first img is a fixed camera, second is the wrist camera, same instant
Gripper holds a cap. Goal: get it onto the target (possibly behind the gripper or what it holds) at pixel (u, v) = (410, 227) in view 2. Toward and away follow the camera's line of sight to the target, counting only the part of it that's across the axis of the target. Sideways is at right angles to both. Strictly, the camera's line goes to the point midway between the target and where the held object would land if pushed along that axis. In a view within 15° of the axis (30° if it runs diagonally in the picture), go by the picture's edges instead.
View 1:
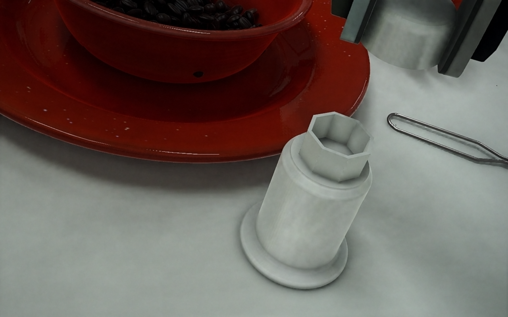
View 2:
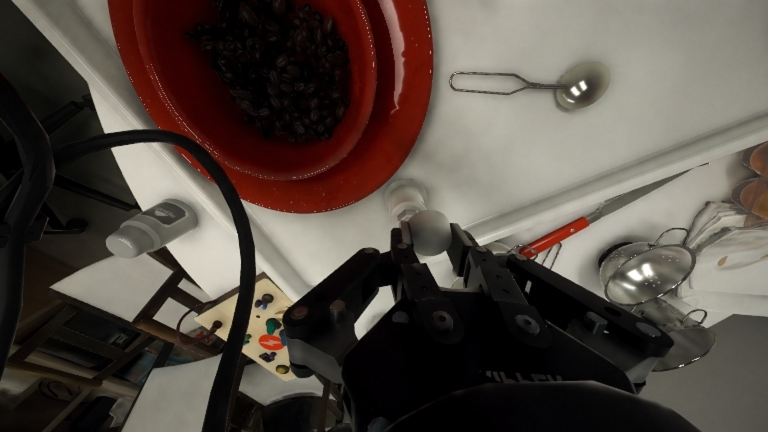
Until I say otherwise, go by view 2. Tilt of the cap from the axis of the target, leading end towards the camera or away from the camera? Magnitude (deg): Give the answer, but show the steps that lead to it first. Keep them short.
Leading end at (427, 228)
10 mm back along its center line: (429, 236)
If it were straight, that would be at (430, 235)
The difference has a component of 1.3 px away from the camera
At about 1.19 px/mm, that's 1.3 / 1.19 = 1.1 mm
Its tail end leans asin(1.1 / 10) = 6° that way, so its leading end points towards the camera
Answer: Towards, 6°

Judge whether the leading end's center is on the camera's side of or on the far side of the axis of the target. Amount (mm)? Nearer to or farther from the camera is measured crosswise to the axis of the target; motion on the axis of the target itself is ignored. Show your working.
View 2: leading end at (427, 228), target at (410, 227)
View 1: leading end at (400, 39), target at (341, 133)
Let g be the gap along the axis, d the offset away from view 2's camera, and s the offset to the right in view 2
s ≈ 13.0 mm
In view 2 it looks 3.0 mm out along the axis: 0.51 g + 0.86 d - 0.05 s = 3.0
In view 1 it looks 39.1 mm out along the axis: 0.81 g - 0.54 d + 0.24 s = 39.1
Solving: g = 33.9 mm, d = -15.8 mm
Answer: Camera's side, 15.8 mm

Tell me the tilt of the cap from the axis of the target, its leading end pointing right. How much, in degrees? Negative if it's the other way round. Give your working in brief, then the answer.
Leading end at (427, 228)
10 mm back along its center line: (429, 236)
If it were straight, that would be at (430, 235)
The difference has a component of 0.9 px left
At about 1.44 px/mm, that's 0.9 / 1.44 = 0.6 mm
Its tail end leans asin(0.6 / 10) = 3° that way, so its leading end points right
Answer: 3
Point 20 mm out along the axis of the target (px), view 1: (360, 91)
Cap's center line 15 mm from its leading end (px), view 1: (416, 4)
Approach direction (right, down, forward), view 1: [-0.22, 0.71, 0.67]
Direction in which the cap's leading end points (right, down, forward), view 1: [-0.16, 0.64, 0.75]
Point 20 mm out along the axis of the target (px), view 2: (413, 239)
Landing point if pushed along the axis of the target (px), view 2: (421, 208)
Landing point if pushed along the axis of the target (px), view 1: (366, 112)

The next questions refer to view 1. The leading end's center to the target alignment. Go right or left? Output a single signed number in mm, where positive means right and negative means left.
-5.3

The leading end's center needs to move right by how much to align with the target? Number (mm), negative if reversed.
-5.3
